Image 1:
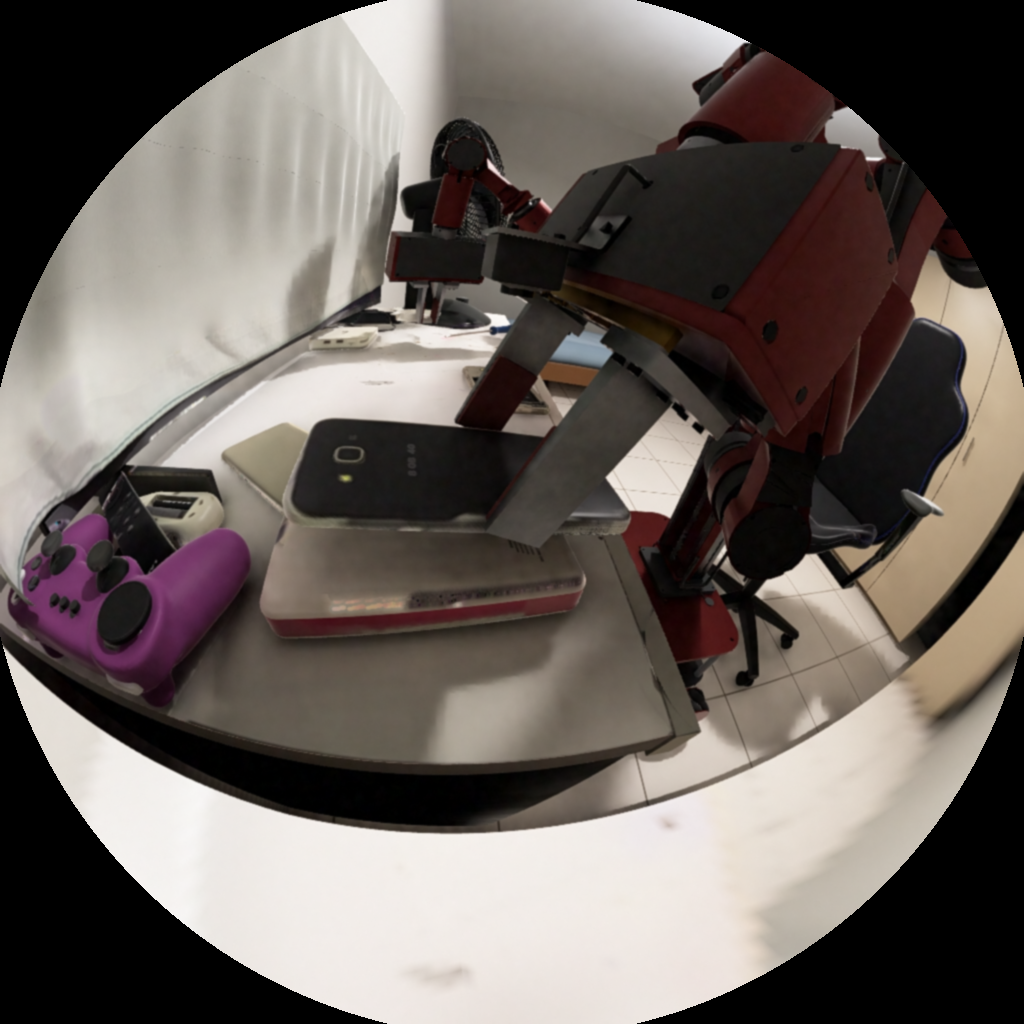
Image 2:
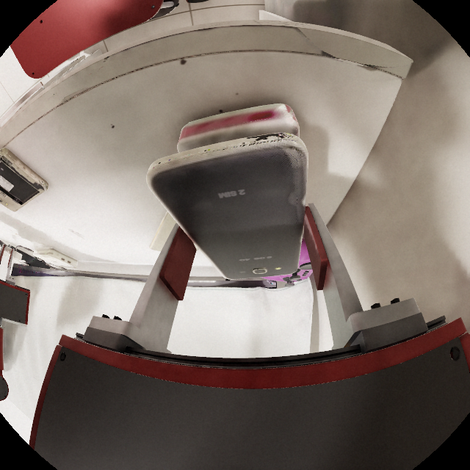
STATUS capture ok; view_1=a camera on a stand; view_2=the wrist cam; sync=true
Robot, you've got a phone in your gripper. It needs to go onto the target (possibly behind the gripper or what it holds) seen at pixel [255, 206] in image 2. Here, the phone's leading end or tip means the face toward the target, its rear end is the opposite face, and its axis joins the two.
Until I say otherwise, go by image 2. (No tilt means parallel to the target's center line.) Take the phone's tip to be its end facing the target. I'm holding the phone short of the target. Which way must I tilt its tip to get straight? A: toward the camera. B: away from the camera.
A

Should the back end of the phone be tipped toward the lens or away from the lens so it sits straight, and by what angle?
Away from the lens, 6°

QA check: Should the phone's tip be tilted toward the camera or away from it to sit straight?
The tip should be tilted 6° toward the camera.

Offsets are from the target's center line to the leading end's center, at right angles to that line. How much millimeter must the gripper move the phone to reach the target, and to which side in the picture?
6.8 mm to the right

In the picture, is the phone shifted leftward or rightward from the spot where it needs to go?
It's shifted leftward.

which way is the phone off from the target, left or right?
left

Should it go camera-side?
No.

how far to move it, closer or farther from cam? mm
farther, 18.8 mm

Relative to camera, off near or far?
Near
